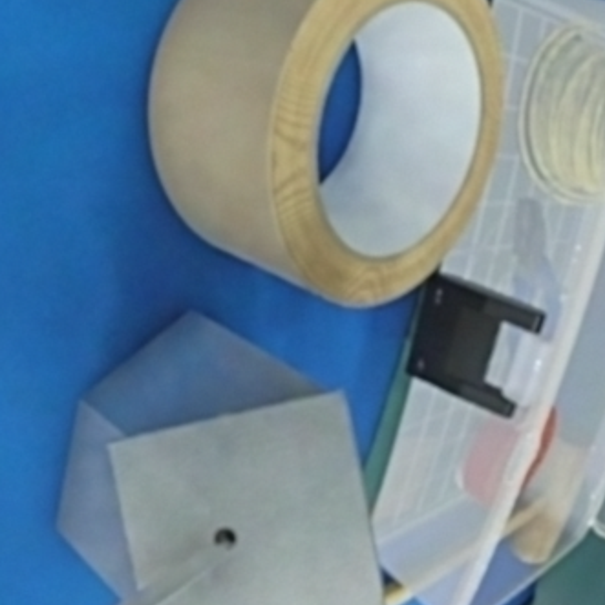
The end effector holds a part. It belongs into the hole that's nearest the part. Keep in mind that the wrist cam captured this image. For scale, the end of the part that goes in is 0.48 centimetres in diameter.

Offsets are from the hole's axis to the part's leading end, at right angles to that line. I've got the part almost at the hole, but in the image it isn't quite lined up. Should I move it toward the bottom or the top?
top
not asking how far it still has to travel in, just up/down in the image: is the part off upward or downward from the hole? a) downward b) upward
a
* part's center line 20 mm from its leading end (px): (188, 572)
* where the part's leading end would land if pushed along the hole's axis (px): (229, 543)
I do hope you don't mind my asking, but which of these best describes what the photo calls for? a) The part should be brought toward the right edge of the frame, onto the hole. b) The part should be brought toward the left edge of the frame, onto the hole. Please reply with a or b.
b
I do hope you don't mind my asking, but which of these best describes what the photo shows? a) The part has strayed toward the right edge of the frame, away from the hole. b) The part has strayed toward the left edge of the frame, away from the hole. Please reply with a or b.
a
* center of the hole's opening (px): (225, 538)
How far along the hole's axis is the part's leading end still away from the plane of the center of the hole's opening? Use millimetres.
Hard to tell from nearly end-on: roughly 0 to 19 mm. A side view would settle it.
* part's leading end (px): (224, 546)
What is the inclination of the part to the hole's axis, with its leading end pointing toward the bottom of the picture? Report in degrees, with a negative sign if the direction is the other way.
-11
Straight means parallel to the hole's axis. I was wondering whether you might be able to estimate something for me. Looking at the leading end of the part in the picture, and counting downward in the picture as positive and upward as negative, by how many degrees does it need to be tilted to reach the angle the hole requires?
+11°
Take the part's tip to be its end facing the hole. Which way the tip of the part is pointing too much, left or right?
It points too much to the right.
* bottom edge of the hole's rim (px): (225, 550)
